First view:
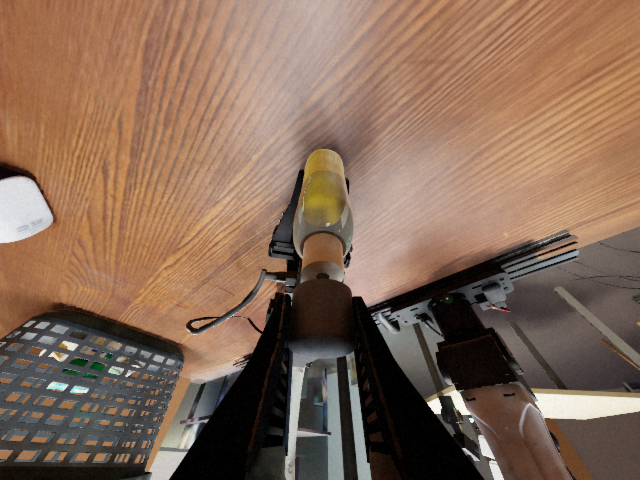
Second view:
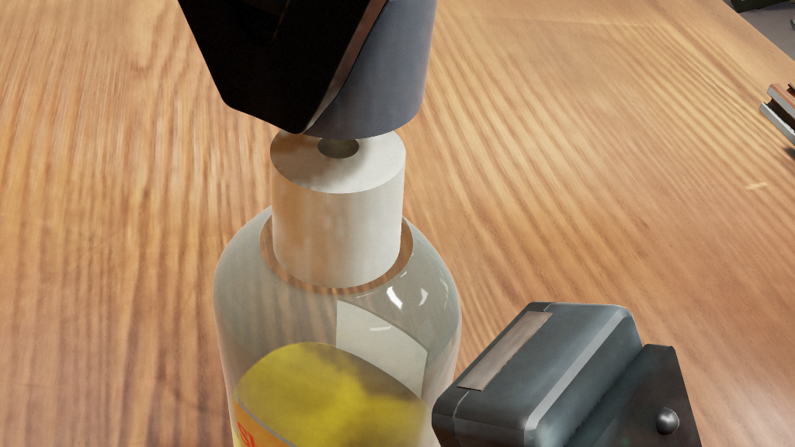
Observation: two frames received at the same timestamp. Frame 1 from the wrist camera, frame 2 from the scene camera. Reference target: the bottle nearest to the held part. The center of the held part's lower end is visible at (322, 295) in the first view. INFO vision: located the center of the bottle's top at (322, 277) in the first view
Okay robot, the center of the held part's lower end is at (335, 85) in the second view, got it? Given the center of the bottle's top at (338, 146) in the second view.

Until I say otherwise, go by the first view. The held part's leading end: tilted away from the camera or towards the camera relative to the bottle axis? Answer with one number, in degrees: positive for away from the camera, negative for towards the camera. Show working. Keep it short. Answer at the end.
If it were straight, the held part would be seen about 57° from end-on
It's seen about 60° from end-on
Its tail end leans 60 - 57 = 3° away from the camera, so its leading end points towards the camera
Answer: -3

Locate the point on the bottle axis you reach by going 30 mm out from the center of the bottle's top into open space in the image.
(322, 326)

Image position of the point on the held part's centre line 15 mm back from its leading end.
(322, 323)

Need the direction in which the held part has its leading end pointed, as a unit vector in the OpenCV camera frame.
[0.01, -0.69, 0.73]

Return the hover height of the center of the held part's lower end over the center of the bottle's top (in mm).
13.4

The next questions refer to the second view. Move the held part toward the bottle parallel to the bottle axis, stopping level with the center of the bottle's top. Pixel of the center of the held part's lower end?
(335, 145)

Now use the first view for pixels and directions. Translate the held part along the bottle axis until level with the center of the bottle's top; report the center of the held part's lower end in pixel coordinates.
(322, 276)

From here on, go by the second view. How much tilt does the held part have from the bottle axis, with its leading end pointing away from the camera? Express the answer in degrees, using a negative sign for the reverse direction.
1

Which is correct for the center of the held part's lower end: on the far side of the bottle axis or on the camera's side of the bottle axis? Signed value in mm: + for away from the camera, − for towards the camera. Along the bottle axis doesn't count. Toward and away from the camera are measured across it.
0.2

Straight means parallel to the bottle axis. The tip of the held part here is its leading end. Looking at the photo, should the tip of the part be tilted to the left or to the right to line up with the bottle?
To the right.

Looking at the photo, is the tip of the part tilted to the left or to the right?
To the left.
